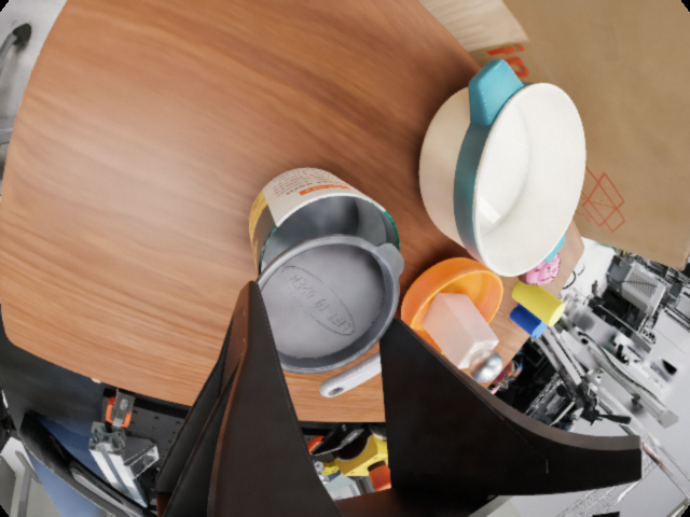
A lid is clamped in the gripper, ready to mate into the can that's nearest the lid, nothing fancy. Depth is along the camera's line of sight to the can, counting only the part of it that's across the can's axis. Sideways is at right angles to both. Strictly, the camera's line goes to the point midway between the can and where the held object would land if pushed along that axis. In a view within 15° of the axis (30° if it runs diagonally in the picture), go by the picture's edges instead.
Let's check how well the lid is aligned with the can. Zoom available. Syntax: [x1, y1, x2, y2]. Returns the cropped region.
[180, 100, 500, 420]
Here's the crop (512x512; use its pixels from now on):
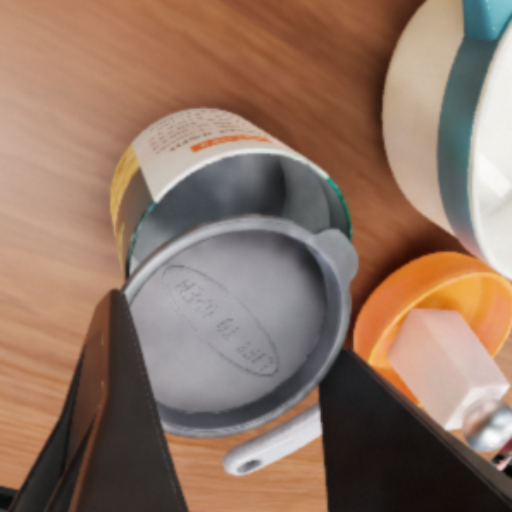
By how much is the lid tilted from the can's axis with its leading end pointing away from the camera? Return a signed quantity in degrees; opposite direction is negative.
2
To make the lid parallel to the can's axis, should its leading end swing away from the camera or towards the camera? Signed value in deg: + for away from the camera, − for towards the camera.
-2
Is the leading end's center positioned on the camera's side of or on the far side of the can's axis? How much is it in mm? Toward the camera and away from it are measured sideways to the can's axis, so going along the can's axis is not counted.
8.8 mm to the far side
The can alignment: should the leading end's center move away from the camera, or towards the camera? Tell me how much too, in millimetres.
8.8 mm towards
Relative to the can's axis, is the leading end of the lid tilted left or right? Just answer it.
Left
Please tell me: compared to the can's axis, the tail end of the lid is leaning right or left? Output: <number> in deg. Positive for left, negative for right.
-2
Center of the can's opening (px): (246, 268)
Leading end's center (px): (227, 326)
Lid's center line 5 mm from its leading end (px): (233, 336)
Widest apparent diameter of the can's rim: 234 px
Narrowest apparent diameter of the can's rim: 192 px
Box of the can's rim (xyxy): [129, 152, 348, 361]
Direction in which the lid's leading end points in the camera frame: [-0.38, -0.39, 0.84]
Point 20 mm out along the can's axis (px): (275, 310)
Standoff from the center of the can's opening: 5.5 mm
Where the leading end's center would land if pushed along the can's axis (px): (221, 314)
